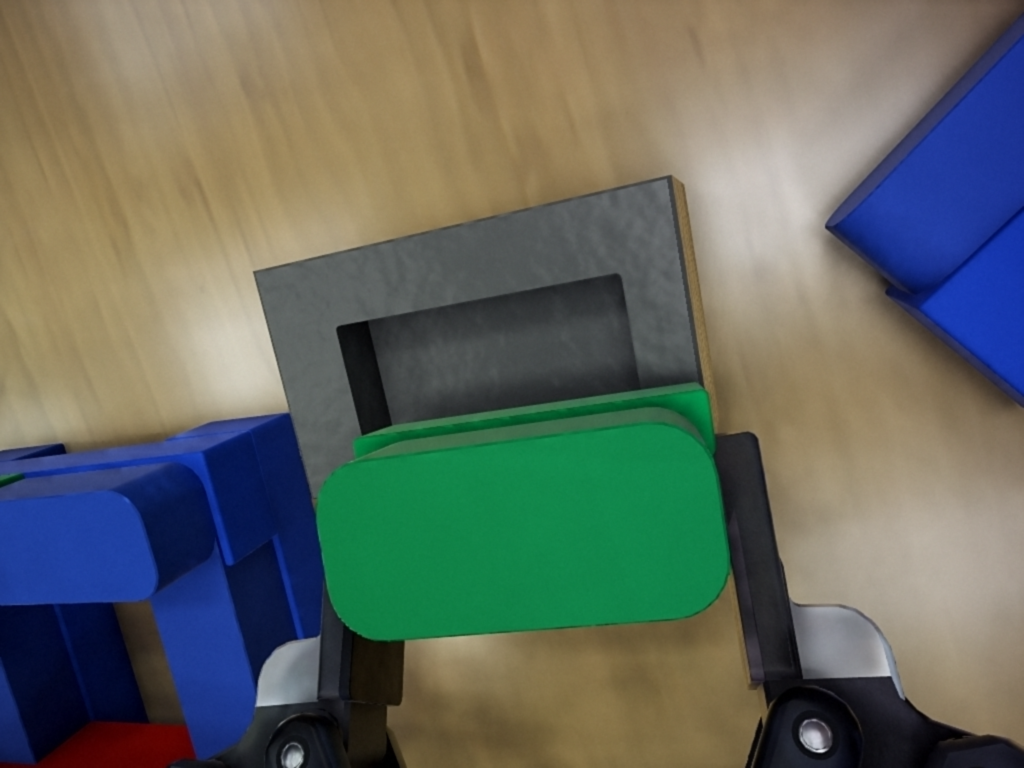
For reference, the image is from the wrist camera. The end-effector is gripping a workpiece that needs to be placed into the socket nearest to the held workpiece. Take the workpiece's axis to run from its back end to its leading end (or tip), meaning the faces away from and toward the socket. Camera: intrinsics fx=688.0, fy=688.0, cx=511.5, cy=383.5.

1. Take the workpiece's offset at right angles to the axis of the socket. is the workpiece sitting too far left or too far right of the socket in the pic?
too far right
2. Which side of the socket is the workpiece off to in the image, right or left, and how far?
Right, 17 mm
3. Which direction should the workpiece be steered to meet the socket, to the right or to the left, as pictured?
It should be steered to the left.
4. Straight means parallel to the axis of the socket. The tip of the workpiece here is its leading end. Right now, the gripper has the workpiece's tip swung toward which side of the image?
Left
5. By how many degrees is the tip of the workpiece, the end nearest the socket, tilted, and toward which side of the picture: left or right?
6° to the left
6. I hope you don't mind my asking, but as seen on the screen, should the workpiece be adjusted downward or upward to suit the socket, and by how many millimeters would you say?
Upward, 18 mm
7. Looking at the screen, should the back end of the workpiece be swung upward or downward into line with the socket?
downward
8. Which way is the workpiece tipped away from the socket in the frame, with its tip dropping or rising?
dropping
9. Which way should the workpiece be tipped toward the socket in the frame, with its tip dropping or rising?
rising
